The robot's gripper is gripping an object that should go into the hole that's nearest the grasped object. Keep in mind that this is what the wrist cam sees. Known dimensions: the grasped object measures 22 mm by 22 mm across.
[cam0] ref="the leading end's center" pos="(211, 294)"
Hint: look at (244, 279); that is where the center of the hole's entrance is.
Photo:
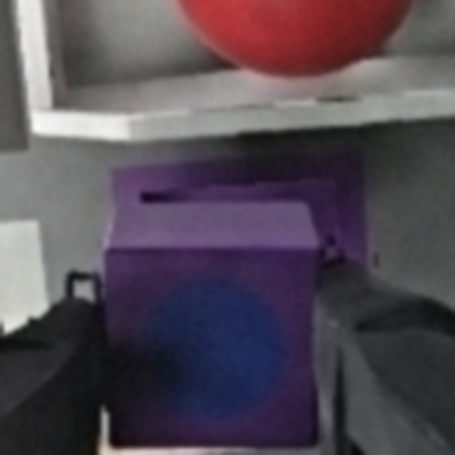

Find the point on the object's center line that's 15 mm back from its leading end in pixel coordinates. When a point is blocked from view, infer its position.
(212, 331)
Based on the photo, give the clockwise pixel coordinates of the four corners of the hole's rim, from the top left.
(139, 191), (338, 179), (345, 365), (154, 375)
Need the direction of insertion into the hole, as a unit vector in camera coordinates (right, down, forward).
[0.03, -0.33, 0.94]
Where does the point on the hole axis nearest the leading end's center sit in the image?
(245, 330)
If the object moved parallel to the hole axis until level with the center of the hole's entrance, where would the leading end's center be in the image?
(213, 247)
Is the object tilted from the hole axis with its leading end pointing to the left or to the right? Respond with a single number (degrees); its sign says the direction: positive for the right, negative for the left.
-1
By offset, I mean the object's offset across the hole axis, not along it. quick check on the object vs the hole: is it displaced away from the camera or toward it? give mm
toward the camera, 4.4 mm
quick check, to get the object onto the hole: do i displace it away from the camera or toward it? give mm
away from the camera, 4.4 mm
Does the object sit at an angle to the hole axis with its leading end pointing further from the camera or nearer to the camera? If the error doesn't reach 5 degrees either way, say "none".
none
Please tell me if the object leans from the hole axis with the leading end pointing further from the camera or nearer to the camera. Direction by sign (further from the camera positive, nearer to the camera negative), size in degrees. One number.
+1
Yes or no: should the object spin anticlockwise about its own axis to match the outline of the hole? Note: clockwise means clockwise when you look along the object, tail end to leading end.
yes
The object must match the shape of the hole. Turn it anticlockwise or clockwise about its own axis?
anticlockwise
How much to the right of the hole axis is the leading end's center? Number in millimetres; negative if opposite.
-4.1
